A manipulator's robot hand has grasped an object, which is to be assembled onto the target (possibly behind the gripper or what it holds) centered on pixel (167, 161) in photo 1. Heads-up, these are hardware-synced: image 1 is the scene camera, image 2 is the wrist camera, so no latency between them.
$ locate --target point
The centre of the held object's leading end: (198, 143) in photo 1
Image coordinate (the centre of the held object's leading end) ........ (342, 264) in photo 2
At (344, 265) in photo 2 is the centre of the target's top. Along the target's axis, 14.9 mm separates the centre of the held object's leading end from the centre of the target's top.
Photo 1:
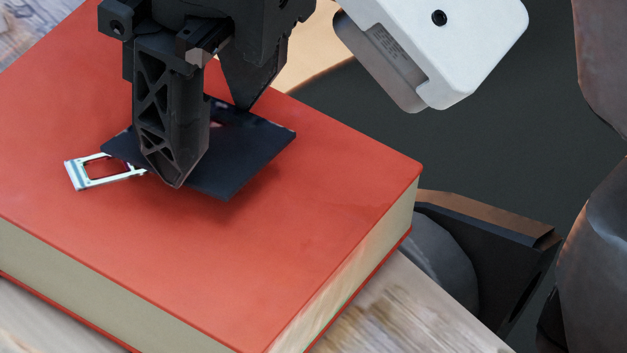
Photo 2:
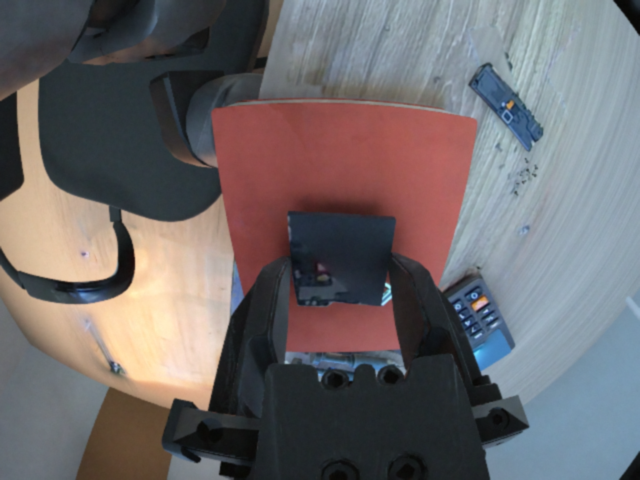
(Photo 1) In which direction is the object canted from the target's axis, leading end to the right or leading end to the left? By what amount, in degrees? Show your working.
Leading end at (198, 143)
10 mm back along its center line: (196, 124)
If it were straight, that would be at (199, 125)
The difference has a component of 2.6 px to the left
At about 2.69 px/mm, that's 2.6 / 2.69 = 1.0 mm
Its back end leans asin(1.0 / 10) = 6° that way, so its leading end points to the right
Final answer: Right, 6 deg

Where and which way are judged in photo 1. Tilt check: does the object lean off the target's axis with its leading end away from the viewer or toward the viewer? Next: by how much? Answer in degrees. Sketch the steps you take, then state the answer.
If it were straight, the object would be seen about 43° from end-on
It's seen about 47° from end-on
Its back end leans 47 - 43 = 4° away from the viewer, so its leading end points toward the viewer
Final answer: Toward, 4 deg

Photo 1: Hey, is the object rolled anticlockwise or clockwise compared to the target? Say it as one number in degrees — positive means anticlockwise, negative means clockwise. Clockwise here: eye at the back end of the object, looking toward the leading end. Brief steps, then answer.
Across its leading end, its midline runs from (136, 116) to (262, 172)
Matched to the target, that would run from (136, 116) to (263, 171)
So it's rolled about 1° clockwise
Final answer: -1

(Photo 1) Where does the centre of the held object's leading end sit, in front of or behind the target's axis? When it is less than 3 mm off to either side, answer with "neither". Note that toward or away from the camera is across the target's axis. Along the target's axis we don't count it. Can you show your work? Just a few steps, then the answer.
Photo 1: leading end at (198, 143), target at (167, 161)
Photo 2: leading end at (342, 264), target at (344, 265)
Let g be the gap along the axis, d the offset away from photo 1's camera, and s the offset to the right in photo 1
s ≈ 11.6 mm
In photo 1 it looks 6.8 mm out along the axis: 0.68 g + 0.74 d - 0.01 s = 6.8
In photo 2 it looks -1.0 mm across the axis (right is positive): -0.9 d - 0.43 s = -1.0
Solving: g = 15.0 mm, d = -4.4 mm
Final answer: In front

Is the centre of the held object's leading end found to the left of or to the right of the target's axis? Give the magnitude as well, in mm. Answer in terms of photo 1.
Right, 11.6 mm

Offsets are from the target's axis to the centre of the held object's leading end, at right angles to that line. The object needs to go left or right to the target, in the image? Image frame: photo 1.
Left
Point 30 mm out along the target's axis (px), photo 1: (168, 106)
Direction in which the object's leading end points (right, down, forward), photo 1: [0.02, 0.72, 0.70]
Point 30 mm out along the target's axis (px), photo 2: (349, 307)
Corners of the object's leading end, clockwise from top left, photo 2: (287, 210), (402, 212), (379, 302), (295, 303)
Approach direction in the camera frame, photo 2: [-0.01, -0.54, 0.84]
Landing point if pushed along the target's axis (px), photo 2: (339, 246)
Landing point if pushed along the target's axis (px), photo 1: (197, 170)

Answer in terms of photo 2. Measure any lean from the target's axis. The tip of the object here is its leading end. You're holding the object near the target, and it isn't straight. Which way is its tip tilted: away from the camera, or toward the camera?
toward
